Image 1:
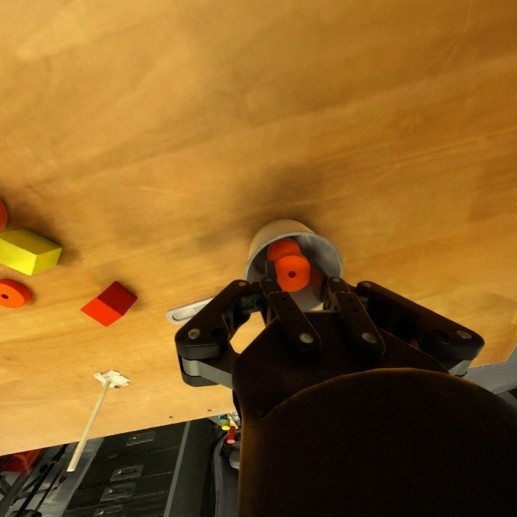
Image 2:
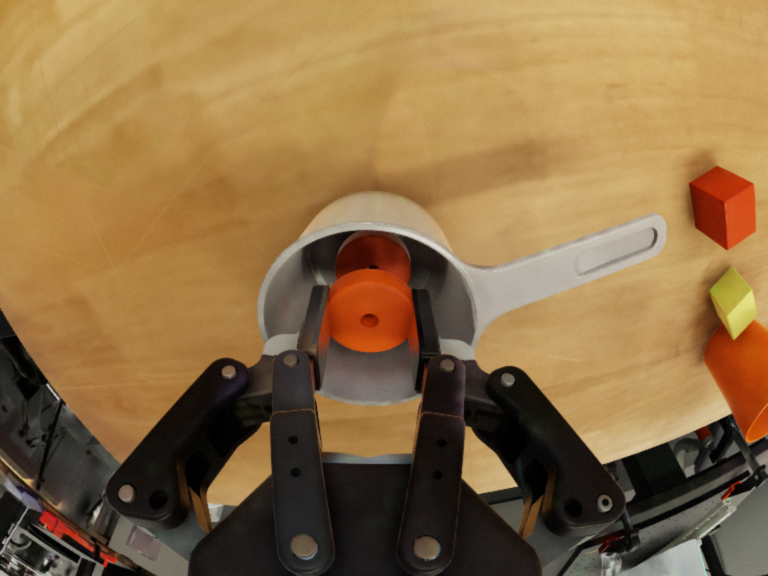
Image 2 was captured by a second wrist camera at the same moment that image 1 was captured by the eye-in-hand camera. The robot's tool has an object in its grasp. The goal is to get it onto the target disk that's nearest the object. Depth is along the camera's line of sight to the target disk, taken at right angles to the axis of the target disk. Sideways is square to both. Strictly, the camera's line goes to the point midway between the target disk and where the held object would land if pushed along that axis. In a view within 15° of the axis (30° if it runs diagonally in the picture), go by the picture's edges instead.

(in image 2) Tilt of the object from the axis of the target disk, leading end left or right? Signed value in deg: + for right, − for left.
-2
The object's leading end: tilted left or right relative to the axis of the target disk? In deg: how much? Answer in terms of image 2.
left, 2°
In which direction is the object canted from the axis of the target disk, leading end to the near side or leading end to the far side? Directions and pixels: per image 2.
near side
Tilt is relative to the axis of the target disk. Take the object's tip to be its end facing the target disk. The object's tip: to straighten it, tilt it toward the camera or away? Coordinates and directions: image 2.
Away, by 5°.
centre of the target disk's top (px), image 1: [284, 256]
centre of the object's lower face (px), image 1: [289, 269]
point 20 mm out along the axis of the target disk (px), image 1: [288, 265]
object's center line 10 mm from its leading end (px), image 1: [291, 274]
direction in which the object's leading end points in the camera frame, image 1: [-0.02, -0.37, 0.93]
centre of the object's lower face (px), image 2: [370, 305]
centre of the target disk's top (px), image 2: [372, 271]
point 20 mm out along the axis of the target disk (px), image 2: [370, 293]
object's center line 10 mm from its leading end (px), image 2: [369, 321]
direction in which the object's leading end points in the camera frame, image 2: [-0.01, -0.59, 0.81]
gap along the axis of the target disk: 28.7 mm
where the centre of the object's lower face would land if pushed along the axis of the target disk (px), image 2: [373, 271]
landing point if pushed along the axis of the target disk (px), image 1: [284, 256]
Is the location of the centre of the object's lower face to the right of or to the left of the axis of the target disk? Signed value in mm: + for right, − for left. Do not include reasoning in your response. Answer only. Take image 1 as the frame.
-0.1
